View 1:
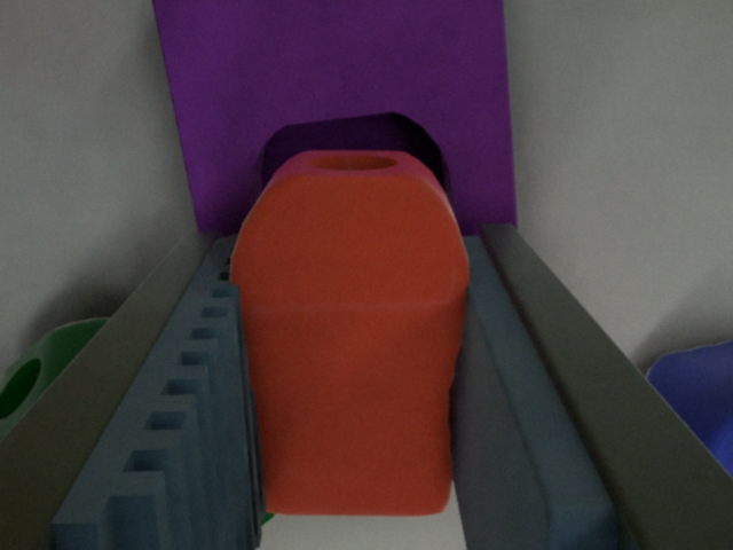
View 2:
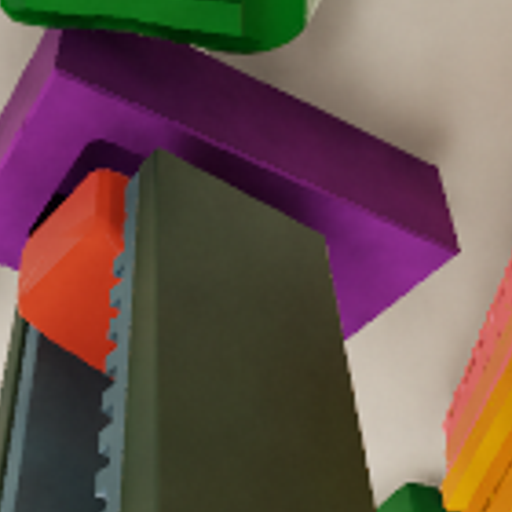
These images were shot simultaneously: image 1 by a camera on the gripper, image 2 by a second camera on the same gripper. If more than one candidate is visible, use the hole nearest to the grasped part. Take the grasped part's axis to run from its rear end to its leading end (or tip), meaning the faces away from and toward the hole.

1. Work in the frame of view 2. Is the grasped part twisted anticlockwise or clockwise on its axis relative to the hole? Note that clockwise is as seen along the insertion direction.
Clockwise

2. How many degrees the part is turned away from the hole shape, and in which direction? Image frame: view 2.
7° clockwise

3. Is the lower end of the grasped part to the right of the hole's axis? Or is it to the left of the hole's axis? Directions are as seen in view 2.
Left

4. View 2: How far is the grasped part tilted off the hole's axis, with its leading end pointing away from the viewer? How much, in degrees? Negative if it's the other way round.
-1

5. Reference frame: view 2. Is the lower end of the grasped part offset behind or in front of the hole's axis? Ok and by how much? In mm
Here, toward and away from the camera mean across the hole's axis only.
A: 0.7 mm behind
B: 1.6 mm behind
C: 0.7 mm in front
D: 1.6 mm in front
D

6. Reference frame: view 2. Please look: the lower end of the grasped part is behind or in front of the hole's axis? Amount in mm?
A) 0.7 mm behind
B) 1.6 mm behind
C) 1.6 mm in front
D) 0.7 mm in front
C

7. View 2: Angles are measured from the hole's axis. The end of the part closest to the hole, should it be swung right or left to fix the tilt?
It should be swung right.

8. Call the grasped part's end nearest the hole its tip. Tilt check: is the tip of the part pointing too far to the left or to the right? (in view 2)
left
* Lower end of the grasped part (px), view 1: x=354, y=318
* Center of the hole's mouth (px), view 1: x=362, y=286
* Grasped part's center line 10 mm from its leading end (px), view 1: x=351, y=356
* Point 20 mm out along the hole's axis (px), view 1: x=360, y=368
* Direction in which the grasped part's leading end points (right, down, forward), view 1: [0.01, -0.30, 0.95]
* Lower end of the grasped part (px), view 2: x=175, y=264
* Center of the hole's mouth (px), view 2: x=181, y=242
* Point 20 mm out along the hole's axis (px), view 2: x=179, y=369
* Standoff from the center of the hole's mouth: 5.2 mm
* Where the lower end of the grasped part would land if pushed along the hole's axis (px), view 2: x=175, y=233
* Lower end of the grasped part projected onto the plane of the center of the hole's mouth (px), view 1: x=354, y=299
